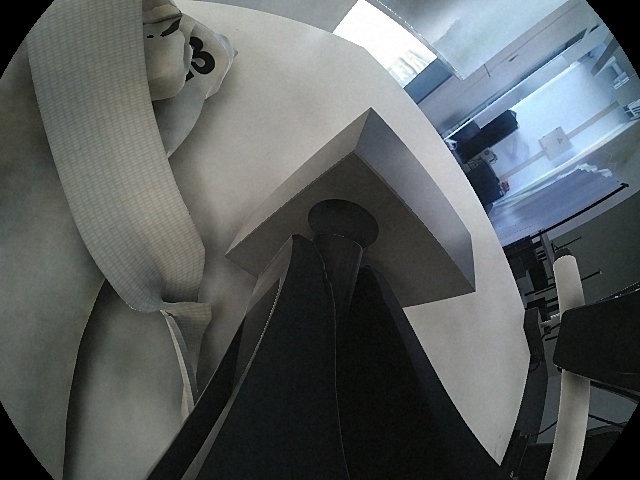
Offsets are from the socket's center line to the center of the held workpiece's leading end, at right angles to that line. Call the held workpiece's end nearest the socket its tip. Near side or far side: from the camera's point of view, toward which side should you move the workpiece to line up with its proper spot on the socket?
Near side
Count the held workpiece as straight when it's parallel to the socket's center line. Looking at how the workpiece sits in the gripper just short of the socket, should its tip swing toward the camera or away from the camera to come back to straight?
Its tip should swing 11° away from the camera.
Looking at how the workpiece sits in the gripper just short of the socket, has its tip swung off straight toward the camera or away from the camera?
Its tip has swung 11° toward the camera.
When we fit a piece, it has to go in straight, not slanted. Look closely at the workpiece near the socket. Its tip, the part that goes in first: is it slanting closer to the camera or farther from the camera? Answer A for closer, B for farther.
A
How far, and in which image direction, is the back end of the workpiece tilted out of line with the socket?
3° to the right
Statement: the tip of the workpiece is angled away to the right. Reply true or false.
false
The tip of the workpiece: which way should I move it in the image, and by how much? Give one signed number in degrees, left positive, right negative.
-3°
